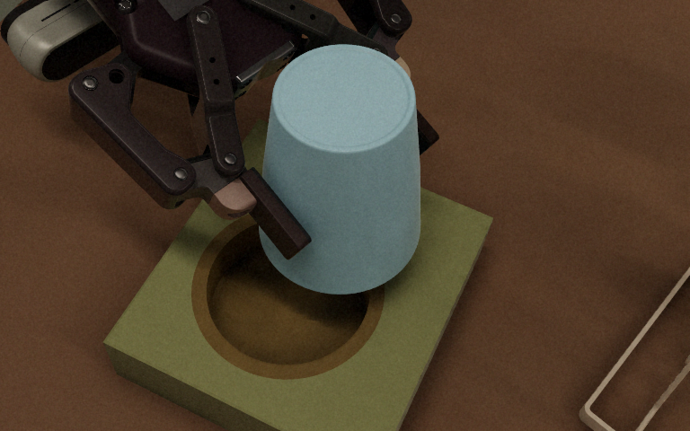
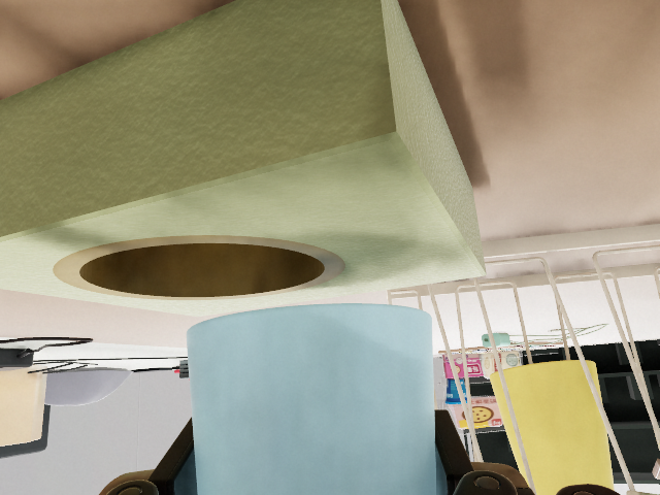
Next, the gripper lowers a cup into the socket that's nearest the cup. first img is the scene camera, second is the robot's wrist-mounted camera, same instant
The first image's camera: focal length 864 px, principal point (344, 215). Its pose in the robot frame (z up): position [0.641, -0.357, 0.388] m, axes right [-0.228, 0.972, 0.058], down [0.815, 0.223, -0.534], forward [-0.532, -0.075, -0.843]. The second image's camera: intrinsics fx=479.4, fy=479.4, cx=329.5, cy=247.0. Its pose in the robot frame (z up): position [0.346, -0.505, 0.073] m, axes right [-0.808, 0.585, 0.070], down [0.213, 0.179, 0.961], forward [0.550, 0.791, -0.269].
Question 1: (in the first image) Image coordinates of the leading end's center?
(339, 223)

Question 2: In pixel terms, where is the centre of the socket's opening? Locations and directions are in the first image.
(288, 287)

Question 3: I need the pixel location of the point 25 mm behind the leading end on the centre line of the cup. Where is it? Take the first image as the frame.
(341, 191)

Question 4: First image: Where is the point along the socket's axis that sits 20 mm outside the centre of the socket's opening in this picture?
(289, 266)

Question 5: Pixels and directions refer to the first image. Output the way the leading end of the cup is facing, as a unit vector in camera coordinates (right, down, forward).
[-0.03, 0.56, 0.83]

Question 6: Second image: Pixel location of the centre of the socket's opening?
(209, 276)

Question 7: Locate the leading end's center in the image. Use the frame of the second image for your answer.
(310, 327)

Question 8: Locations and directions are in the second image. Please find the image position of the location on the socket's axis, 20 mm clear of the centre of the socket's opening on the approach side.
(209, 338)

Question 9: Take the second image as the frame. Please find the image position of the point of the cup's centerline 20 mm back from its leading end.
(313, 395)

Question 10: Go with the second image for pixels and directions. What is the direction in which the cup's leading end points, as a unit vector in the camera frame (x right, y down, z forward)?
[-0.07, -0.95, 0.31]

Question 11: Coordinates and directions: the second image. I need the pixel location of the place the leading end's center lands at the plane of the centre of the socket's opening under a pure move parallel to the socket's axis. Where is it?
(306, 267)

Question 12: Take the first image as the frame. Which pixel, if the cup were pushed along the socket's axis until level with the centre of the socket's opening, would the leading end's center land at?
(337, 245)

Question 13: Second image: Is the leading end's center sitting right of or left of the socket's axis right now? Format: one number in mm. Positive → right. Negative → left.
+31.1

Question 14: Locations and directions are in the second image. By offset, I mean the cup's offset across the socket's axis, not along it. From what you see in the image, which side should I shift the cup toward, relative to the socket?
The left

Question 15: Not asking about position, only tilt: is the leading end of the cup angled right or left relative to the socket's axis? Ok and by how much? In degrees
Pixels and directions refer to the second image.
1° right

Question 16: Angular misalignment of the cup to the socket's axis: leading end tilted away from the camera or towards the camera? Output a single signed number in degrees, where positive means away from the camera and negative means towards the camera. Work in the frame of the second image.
+3

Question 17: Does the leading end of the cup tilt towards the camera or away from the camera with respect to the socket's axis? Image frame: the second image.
away

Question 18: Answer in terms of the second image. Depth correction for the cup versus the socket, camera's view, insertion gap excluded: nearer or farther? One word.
farther
